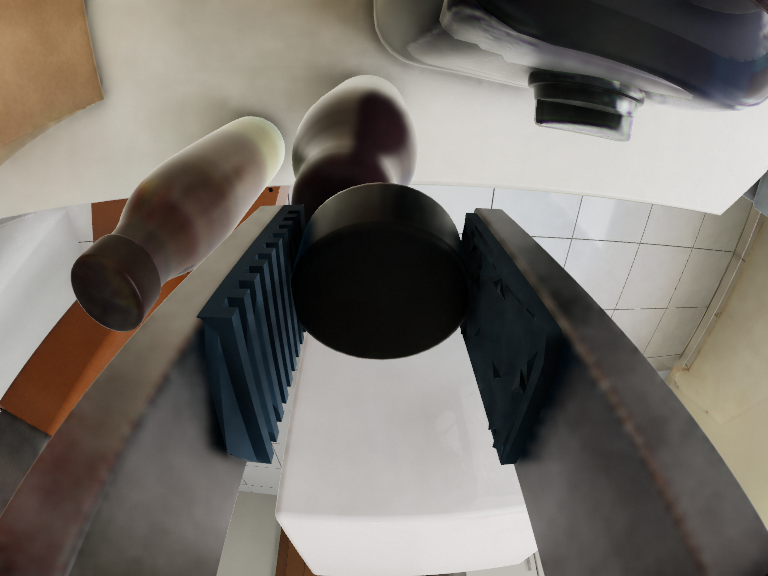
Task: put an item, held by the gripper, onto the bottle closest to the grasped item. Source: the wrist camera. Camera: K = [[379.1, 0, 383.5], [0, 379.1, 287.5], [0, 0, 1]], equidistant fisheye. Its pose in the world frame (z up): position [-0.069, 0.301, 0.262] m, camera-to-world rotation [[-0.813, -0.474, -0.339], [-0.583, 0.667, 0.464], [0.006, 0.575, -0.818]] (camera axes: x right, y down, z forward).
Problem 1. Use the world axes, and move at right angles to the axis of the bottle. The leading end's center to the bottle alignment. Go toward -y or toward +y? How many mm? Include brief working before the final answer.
Move to the right ≈ -9.8 mm, along [-0.88, -0.47, 0.00]
Move further from the camera ≈ 1.0 mm, along [-0.47, 0.88, 0.00]
y: -9.8 × -0.47 + 1.0 × 0.88 = 5.5 mm
=> 5.5 mm +y
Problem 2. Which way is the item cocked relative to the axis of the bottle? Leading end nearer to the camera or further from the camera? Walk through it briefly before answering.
If it were straight, the item would be seen about 30° from end-on
It's seen about 36° from end-on
Its back end leans 36 - 30 = 6° further from the camera, so its leading end points nearer to the camera
=> Nearer
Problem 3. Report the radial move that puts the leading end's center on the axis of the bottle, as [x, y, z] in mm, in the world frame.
[8.2, 5.4, 0.0]
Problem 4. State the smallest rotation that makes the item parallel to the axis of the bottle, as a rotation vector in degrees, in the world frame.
[5, 3, 0]
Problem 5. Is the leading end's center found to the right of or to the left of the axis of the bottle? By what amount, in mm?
9.8 mm right
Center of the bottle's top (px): (340, 215)
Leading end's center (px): (381, 253)
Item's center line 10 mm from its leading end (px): (380, 286)
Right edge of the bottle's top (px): (384, 220)
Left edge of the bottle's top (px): (296, 210)
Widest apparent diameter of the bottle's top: 88 px
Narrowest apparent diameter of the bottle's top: 79 px
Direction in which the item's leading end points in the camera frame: [0.00, -0.66, 0.75]
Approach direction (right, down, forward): [-0.01, -0.57, 0.82]
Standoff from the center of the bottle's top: 17.9 mm
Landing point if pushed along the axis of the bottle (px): (381, 216)
